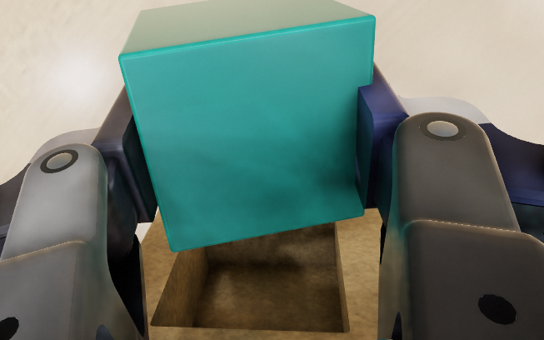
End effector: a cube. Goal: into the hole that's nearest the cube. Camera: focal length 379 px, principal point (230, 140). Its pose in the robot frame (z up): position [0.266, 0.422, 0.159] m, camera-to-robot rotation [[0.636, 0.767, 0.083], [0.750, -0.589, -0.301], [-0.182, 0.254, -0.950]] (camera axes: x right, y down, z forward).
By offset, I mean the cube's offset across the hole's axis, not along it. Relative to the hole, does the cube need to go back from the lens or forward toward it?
Forward toward the lens, 5.9 mm.

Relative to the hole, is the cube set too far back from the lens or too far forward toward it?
Too far back from the lens, 5.9 mm.

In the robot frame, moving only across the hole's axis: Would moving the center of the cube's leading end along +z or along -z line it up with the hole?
+z

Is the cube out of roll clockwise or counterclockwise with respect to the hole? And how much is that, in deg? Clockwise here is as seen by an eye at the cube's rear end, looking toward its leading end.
counterclockwise, 16°

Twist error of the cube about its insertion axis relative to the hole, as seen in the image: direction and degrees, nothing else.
counterclockwise 16°

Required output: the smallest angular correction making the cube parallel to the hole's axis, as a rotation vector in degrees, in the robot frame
[-1, -3, 2]

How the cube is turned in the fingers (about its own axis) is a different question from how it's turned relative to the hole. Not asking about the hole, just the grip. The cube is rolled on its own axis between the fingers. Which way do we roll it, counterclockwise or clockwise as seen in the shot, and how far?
Clockwise, 10°

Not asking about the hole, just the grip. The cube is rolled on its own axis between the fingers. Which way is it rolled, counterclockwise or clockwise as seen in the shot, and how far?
Counterclockwise, 10°

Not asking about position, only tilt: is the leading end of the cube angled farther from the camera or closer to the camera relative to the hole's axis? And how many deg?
farther, 4°

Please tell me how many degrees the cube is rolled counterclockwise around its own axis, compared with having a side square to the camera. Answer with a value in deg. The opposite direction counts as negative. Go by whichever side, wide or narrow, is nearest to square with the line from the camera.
7

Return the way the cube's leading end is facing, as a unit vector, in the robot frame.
[0.78, -0.57, -0.26]

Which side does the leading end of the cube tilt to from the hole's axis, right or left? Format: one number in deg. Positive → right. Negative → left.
-2

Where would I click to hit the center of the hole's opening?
(255, 256)

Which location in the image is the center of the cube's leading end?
(252, 179)

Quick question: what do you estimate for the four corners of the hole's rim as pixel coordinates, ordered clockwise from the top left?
(196, 208), (333, 204), (350, 334), (149, 325)

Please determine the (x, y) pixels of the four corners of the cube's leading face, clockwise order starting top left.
(171, 152), (305, 130), (366, 218), (170, 254)

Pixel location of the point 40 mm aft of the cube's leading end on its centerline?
(235, 33)

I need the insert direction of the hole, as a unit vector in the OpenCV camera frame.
[0.15, 0.89, 0.42]

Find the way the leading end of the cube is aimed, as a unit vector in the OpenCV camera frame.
[0.12, 0.87, 0.48]

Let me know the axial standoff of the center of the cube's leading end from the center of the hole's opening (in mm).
21.5 mm

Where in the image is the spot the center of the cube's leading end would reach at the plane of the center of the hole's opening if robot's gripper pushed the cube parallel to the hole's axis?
(261, 241)

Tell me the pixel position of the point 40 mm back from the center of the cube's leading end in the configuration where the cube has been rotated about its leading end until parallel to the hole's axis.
(229, 31)

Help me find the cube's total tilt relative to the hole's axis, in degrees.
4°
